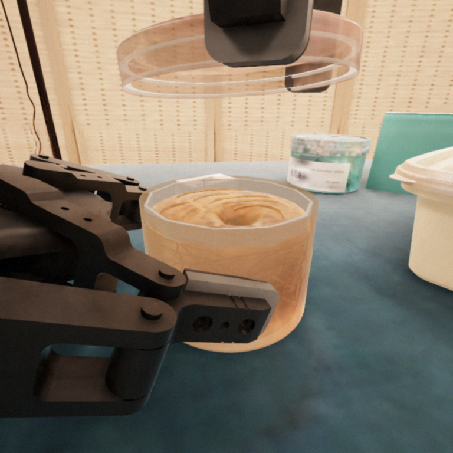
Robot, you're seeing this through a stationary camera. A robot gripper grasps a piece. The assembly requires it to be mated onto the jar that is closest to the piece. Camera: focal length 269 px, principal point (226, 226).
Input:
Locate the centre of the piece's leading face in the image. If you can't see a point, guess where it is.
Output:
(237, 87)

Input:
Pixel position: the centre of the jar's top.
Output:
(228, 196)

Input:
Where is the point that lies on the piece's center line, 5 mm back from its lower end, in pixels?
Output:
(237, 72)

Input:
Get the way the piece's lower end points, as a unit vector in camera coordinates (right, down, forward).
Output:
[0.06, 0.93, 0.36]

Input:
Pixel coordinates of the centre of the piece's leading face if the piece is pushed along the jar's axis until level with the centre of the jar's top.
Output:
(234, 200)

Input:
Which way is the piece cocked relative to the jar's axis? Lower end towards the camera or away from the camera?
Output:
Towards

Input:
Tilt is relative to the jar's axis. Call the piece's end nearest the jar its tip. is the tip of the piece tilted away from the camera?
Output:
no

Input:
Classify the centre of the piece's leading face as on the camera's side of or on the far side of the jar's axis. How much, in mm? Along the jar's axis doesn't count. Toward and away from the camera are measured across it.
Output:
Camera's side, 6 mm

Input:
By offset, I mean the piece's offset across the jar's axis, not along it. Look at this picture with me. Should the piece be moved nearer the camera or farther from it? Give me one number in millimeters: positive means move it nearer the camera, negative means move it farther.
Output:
-6 mm

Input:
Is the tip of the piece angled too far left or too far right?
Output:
Too far right

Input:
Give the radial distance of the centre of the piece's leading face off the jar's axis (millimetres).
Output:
6 mm
